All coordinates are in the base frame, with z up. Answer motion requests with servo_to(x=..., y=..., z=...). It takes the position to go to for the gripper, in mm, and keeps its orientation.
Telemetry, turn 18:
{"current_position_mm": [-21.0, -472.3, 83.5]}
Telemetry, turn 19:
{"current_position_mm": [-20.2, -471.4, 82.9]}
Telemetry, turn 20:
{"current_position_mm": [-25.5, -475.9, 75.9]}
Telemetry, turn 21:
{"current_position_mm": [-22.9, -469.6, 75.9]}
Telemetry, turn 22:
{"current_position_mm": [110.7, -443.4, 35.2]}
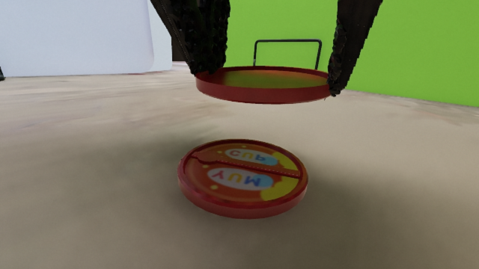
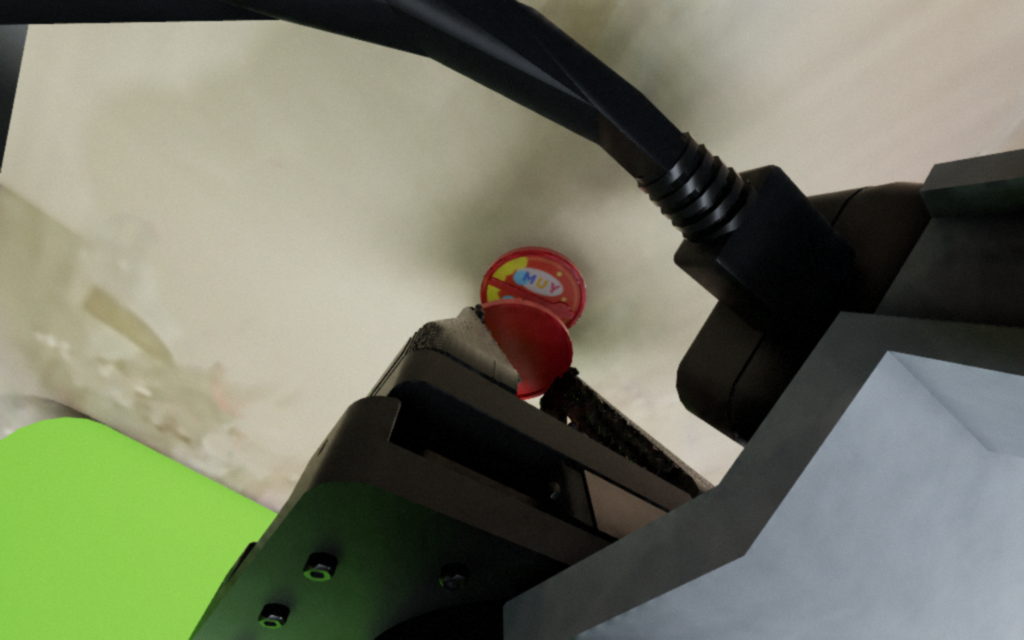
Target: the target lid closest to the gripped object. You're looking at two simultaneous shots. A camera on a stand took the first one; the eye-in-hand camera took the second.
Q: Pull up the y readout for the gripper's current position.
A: -443.4 mm

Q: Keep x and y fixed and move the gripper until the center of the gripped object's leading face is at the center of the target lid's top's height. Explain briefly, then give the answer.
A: Now at [110.7, -443.4, 35.2]
Move by [0.0, 0.0, -29.2]
x: 110.7 + 0.0 = 110.7
y: -443.4 + 0.0 = -443.4
z: 35.2 - 29.2 = 6.0
=> servo_to(x=110.7, y=-443.4, z=6.0)

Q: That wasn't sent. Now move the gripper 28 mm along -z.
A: servo_to(x=110.7, y=-443.4, z=7.2)
